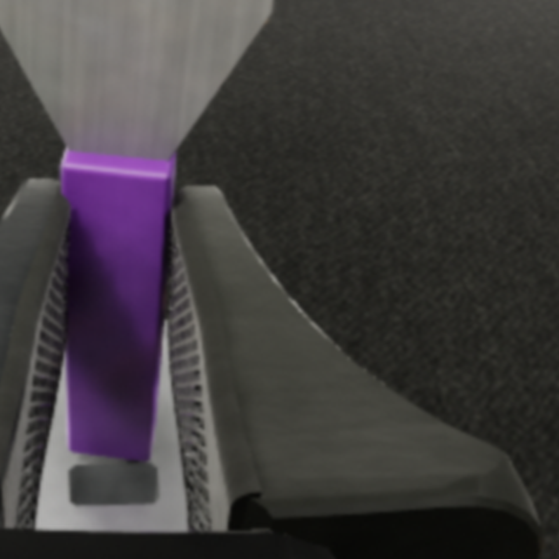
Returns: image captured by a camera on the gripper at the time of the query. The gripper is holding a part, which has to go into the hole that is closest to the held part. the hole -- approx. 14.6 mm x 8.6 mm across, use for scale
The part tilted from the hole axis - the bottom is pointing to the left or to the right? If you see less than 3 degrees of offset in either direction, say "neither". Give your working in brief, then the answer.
Bottom at (111, 441)
50 mm back along its center line: (117, 222)
If it were straight, that would be at (111, 206)
The difference has a component of 6.7 px to the right
At about 7.45 px/mm, that's 6.7 / 7.45 = 0.9 mm
Its tail end leans asin(0.9 / 50) = 1° that way, so its bottom points to the left
Answer: neither
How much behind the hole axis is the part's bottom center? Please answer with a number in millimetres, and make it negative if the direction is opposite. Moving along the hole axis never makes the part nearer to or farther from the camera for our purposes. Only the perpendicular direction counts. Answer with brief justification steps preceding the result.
Bottom at (111, 441), hole at (113, 484)
Gap along the axis ≈ 2.1 mm
Pushed straight in, it lands at (111, 449)
Its miss has a component of 35.3 px away from the viewer
Scale that way ≈ 4.62 px/mm
Offset = 35.3 / 4.62 = 7.6 mm
Answer: 7.6
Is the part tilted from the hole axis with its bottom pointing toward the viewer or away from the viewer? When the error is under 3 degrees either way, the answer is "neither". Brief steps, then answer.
If it were straight, the part would be seen about 39° from end-on
It's seen about 35° from end-on
Its tail end leans 39 - 35 = 4° toward the viewer, so its bottom points away from the viewer
Answer: away
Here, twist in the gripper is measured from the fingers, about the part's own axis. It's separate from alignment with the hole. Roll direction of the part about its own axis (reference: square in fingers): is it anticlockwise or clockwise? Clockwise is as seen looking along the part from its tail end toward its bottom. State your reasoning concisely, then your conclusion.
Across its bottom, its midline runs from (70, 435) to (153, 446)
Square in the fingers, that would run from (69, 440) to (153, 442)
So it's rolled about 7° clockwise
Answer: clockwise
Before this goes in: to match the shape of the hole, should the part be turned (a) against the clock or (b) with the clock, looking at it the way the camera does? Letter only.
a
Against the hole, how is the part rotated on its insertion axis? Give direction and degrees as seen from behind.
Clockwise 10°
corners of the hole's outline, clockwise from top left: (68, 465), (156, 462), (160, 503), (68, 505)
